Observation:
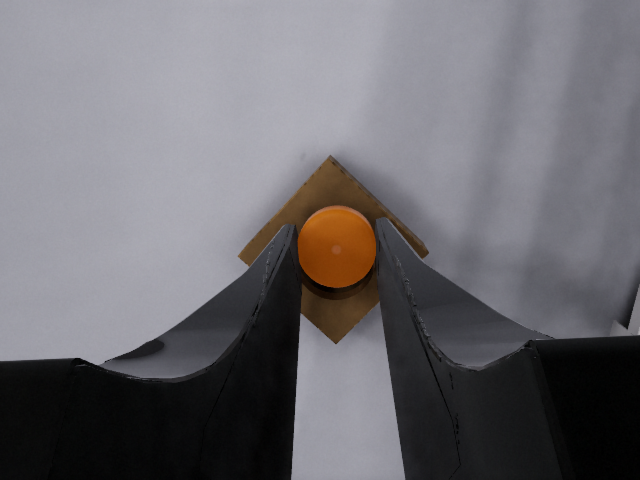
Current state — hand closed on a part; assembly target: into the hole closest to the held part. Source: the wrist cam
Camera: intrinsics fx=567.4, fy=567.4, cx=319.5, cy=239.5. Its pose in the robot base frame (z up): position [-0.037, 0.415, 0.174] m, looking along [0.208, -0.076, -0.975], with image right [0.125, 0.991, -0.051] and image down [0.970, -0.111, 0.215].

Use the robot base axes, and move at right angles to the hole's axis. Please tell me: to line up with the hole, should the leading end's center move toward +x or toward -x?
+x
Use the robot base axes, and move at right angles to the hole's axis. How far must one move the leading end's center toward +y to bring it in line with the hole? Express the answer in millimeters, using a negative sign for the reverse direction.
-1.5
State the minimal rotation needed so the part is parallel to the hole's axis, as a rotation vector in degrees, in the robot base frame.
[0, 4, 0]
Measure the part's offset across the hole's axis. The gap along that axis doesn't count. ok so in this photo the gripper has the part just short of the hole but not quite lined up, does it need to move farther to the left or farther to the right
farther to the left
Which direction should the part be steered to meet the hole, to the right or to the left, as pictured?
It should be steered to the left.
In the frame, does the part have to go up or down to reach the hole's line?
It has to go down in the frame.
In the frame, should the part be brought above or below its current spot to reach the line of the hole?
Below
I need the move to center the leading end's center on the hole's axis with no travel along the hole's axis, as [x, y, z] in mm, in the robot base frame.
[6.5, -1.5, 0.0]
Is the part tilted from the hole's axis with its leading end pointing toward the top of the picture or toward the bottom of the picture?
down
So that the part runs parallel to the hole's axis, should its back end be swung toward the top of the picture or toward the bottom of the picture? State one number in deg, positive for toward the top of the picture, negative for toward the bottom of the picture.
-4
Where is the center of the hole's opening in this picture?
[335, 262]
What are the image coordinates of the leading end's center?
[337, 243]
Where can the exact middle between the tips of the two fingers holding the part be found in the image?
[333, 216]
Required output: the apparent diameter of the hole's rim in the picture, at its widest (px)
80
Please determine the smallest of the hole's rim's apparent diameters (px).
77
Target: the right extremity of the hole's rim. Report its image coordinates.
[375, 262]
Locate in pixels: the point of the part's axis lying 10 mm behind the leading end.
[336, 249]
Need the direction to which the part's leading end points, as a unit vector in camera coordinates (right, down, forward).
[0.06, -0.15, 0.99]
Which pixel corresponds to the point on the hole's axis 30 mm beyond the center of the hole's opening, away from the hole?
[331, 294]
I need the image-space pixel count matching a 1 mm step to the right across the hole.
3.5
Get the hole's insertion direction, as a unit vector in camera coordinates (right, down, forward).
[0.05, -0.22, 0.98]
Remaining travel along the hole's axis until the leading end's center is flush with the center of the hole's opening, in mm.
Hard to tell when looking along the axis: about 1 to 18 mm. A look from the side would help.
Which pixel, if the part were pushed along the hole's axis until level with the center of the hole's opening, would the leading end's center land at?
[337, 239]
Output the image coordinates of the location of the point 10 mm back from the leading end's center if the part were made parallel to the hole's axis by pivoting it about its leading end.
[336, 251]
